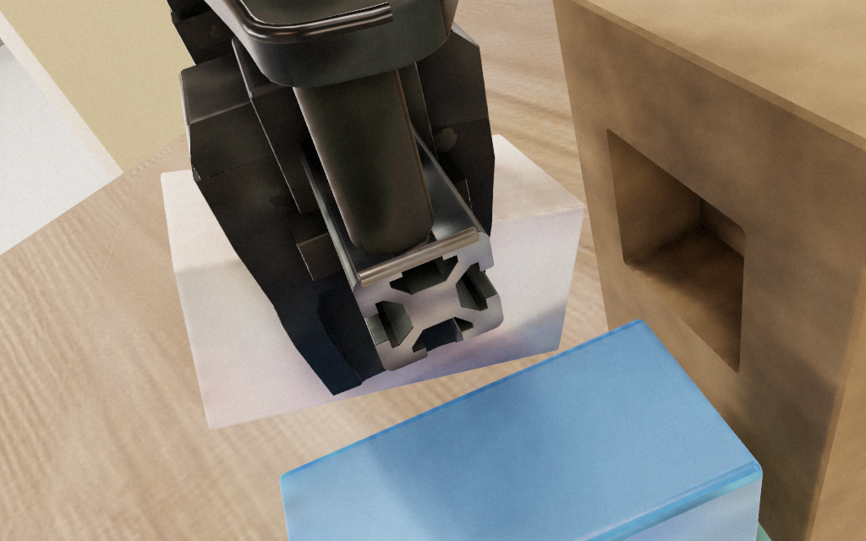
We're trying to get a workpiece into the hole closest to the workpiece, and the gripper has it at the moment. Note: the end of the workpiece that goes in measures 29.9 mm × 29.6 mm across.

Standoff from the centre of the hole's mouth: 19.1 mm
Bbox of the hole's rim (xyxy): [605, 126, 745, 375]
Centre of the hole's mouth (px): (671, 249)
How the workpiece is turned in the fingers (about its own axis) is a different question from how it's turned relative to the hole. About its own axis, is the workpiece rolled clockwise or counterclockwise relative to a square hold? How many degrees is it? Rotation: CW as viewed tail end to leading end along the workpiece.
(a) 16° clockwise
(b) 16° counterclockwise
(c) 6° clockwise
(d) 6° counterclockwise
d
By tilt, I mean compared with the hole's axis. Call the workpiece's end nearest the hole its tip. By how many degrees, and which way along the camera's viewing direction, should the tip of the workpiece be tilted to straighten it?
16° toward the camera
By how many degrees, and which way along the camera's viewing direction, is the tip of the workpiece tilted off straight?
16° away from the camera
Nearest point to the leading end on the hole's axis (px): (574, 300)
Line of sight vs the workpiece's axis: 62°
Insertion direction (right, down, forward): [0.89, -0.45, 0.08]
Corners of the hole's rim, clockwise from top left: (605, 126), (745, 229), (739, 375), (623, 262)
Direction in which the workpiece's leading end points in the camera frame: [0.93, -0.18, 0.33]
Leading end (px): (529, 239)
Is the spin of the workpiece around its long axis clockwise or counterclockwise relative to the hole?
Counterclockwise
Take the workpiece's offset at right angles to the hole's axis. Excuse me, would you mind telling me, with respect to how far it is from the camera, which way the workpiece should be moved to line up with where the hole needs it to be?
Nearer the camera
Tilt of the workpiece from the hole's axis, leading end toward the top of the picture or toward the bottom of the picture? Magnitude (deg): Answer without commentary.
Down, 14°
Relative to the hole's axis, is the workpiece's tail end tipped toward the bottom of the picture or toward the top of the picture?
Up
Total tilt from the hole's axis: 21°
